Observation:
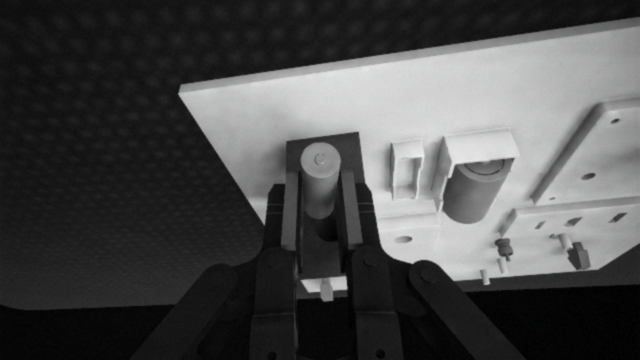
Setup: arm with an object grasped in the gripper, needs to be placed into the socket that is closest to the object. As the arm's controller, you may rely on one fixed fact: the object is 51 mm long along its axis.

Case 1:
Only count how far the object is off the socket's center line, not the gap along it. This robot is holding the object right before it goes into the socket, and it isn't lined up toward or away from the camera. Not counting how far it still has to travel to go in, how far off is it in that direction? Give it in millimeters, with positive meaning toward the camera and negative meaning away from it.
-7.9 mm

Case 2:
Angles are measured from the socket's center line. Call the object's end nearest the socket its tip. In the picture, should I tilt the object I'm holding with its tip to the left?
No

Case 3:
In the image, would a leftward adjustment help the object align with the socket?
No

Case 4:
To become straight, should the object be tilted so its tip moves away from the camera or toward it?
It should be tilted so its tip moves toward the camera.

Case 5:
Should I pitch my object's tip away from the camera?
No.
